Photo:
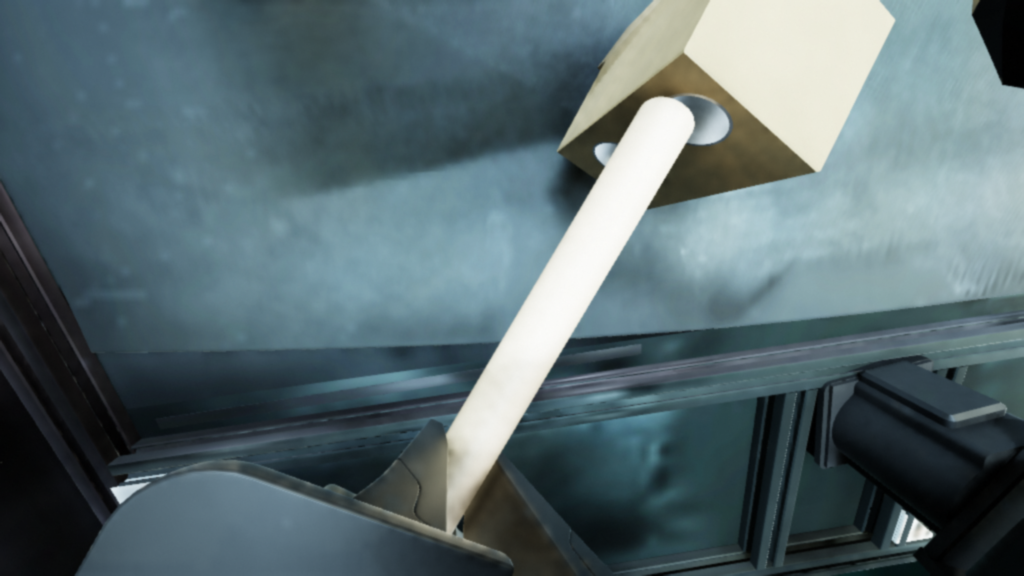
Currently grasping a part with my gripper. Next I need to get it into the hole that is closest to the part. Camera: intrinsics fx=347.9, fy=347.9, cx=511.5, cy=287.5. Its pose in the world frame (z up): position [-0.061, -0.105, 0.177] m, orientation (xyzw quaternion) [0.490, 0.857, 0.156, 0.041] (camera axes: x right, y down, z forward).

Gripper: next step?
Tilt the part's tail end 2° right and 4° closer to the camera, pivoting on its leading end. Shift the part 6.1 mm right and 2.5 mm farther from the camera. Then guide it straight in.
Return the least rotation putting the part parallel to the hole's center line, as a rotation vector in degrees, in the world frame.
[0, -4, 0]
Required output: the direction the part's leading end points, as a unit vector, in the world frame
[-0.98, 0.01, -0.20]
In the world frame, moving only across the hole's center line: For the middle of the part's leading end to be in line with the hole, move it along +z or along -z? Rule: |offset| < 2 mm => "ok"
ok
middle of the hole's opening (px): (691, 121)
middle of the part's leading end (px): (669, 112)
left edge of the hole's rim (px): (659, 109)
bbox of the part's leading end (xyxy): [644, 92, 697, 130]
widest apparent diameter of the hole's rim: 72 px
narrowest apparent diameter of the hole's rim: 47 px
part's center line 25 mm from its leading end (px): (621, 196)
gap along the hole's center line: 1.5 mm
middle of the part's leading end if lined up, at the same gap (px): (689, 126)
